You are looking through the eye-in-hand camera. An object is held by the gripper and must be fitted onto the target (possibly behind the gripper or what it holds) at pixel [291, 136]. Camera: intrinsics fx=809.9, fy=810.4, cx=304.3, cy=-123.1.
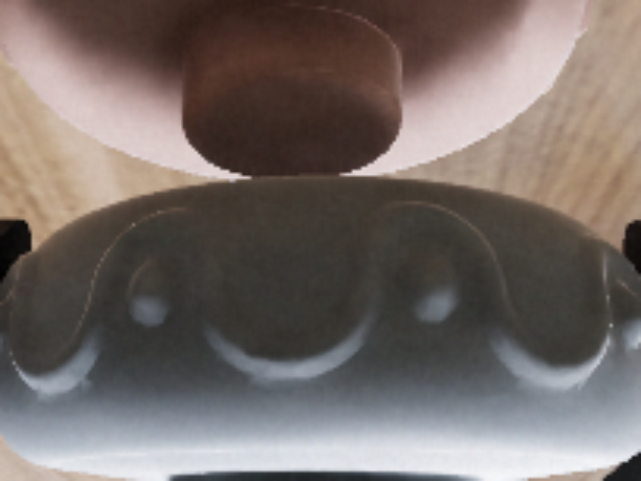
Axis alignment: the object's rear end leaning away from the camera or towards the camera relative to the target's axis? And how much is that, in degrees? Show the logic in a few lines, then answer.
Leading end at (322, 257)
10 mm back along its center line: (323, 372)
If it were straight, that would be at (325, 369)
The difference has a component of 3.9 px away from the camera
At about 3.14 px/mm, that's 3.9 / 3.14 = 1.2 mm
Its rear end leans asin(1.2 / 10) = 7° that way, so its leading end points towards the camera
=> 7° away

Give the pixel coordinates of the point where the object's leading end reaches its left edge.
(50, 258)

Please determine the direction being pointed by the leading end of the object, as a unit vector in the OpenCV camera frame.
[0.00, -0.78, 0.63]

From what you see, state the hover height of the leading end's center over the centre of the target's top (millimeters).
14.4

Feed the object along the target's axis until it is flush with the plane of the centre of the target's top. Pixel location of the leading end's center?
(318, 127)
